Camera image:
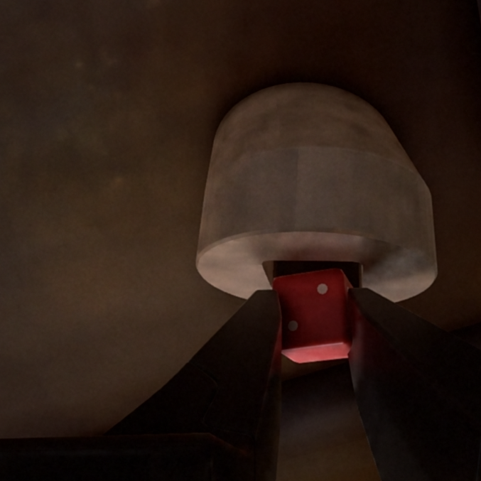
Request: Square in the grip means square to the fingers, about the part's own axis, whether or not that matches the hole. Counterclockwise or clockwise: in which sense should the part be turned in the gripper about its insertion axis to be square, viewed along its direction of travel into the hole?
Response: Clockwise
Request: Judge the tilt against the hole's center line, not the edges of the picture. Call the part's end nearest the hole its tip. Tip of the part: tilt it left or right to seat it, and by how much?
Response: Right by 6°
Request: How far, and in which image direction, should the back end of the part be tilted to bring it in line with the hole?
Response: 6° to the left
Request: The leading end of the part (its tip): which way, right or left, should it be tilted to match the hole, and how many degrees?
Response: Right, 6°
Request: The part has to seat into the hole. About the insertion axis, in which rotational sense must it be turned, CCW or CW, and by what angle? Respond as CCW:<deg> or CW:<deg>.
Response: CW:10
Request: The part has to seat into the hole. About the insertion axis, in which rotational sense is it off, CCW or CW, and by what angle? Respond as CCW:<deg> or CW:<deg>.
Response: CCW:10
